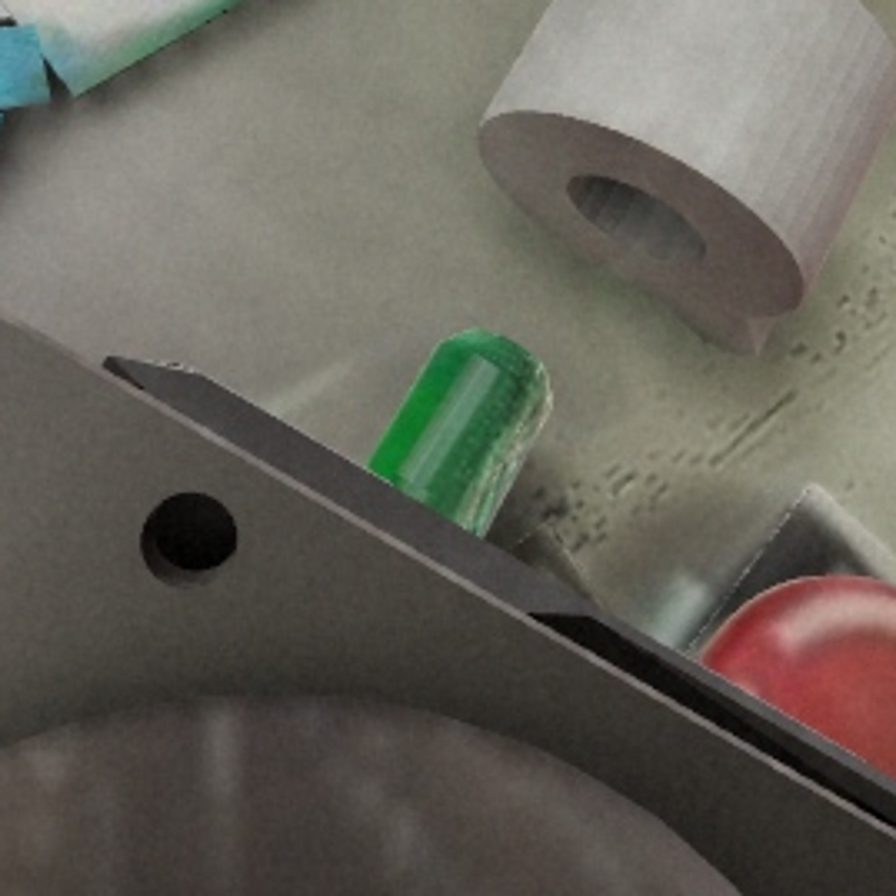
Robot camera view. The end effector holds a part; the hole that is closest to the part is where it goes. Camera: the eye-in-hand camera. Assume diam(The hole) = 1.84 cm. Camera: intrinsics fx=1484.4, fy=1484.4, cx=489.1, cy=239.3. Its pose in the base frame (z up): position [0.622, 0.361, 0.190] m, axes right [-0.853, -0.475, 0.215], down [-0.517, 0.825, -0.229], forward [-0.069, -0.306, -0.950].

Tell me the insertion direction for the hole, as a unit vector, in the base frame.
[0.00, -1.00, 0.00]
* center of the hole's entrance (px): (635, 220)
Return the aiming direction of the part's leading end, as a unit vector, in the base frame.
[0.00, -1.00, 0.00]
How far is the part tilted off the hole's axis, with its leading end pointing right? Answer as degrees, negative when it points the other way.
0
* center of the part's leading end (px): (510, 346)
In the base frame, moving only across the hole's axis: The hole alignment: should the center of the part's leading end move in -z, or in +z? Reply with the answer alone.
+z
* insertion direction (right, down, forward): [0.48, -0.82, 0.31]
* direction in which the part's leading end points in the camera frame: [0.48, -0.83, 0.30]
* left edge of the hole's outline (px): (566, 182)
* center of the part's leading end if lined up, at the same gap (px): (556, 366)
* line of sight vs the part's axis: 76°
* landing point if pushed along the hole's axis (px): (590, 202)
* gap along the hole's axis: 20.4 mm
